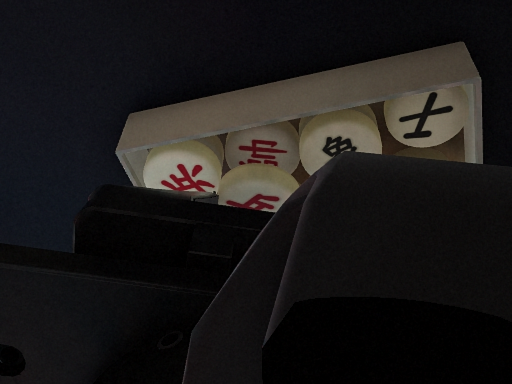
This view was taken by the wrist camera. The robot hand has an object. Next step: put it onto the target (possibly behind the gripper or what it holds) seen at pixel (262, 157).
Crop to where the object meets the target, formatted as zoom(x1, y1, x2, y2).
zoom(200, 80, 360, 240)
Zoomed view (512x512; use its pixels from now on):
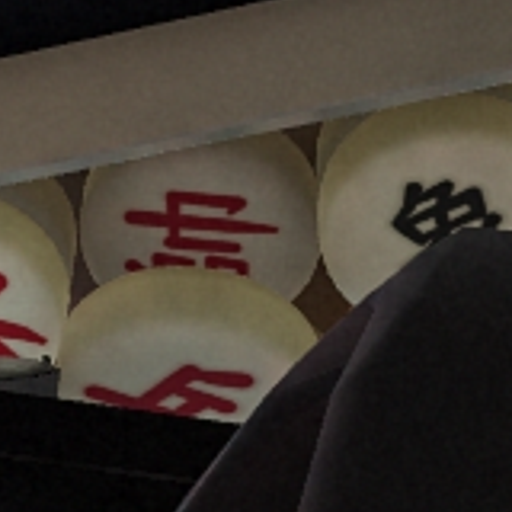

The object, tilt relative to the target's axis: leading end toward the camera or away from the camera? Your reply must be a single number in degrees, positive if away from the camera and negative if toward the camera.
-9

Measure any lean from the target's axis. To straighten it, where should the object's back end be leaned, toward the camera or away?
It should be leaned toward the camera.

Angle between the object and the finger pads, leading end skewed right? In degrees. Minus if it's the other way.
0

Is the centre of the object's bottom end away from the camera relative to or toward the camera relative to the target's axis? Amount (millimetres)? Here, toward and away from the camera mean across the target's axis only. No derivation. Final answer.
0 mm

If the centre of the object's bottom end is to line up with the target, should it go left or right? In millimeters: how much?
0 mm

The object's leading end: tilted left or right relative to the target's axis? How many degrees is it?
right, 1 degree

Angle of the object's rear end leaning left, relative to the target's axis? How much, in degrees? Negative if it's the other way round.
1
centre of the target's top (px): (199, 248)
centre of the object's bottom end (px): (191, 344)
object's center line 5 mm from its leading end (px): (187, 382)
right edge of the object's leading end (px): (320, 354)
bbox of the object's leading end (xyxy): [63, 257, 320, 422]
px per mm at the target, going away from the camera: 7.2
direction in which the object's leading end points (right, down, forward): [0.07, -0.78, 0.63]
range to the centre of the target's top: 19.8 cm
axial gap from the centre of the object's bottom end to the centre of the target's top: 15 mm
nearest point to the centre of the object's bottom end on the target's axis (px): (193, 343)
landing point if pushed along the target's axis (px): (197, 249)
